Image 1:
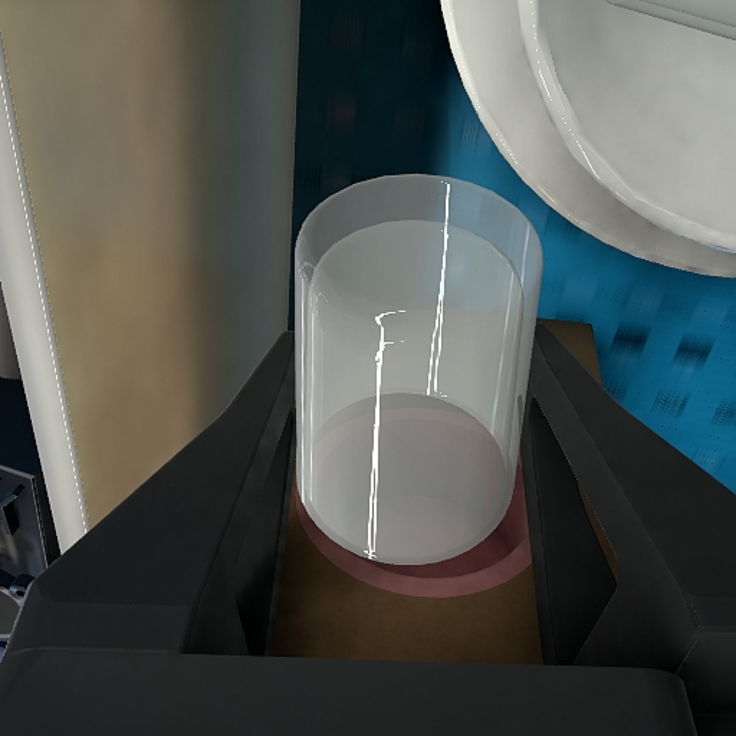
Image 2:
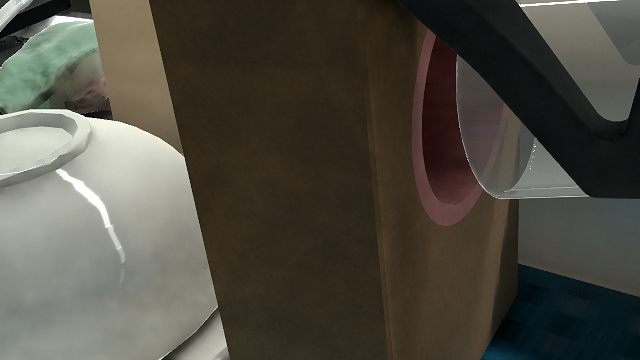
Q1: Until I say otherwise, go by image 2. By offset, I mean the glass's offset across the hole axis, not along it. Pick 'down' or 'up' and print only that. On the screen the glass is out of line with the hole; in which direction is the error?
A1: up
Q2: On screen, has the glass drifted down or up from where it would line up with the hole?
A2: Up
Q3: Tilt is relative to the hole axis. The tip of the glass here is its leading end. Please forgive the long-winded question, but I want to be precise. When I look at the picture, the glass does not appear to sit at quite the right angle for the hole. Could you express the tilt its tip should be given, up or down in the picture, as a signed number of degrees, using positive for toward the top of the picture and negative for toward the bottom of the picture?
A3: +9°
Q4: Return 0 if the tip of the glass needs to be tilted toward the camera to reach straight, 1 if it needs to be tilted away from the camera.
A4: 0
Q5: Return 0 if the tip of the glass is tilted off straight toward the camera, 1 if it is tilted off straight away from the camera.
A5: 1
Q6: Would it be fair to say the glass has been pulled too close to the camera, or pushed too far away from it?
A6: pushed
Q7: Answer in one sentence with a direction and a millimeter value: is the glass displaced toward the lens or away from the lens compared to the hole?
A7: It is displaced 4.3 mm away from the lens.
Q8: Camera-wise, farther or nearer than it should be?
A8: Farther
